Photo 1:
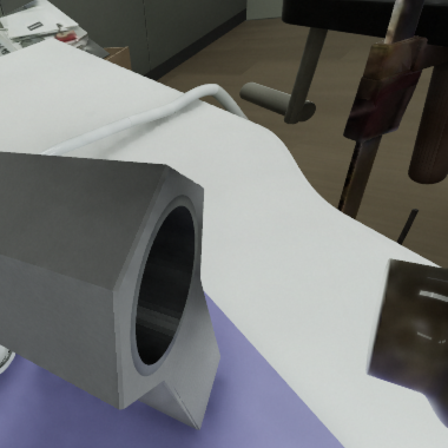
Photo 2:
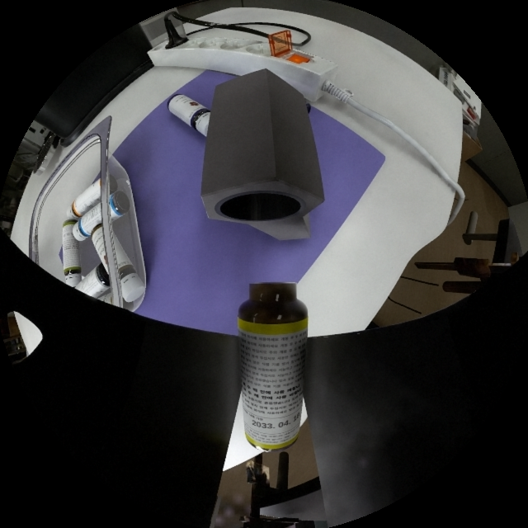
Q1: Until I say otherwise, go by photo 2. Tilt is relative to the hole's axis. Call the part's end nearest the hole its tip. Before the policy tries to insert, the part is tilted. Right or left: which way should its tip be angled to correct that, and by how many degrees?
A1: Left, 2 degrees

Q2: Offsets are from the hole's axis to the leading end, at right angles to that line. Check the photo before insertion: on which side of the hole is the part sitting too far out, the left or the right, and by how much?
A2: The right, 3.2 mm

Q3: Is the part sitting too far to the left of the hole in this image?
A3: No

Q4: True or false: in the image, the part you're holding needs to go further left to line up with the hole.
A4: True

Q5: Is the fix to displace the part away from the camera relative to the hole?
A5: Yes
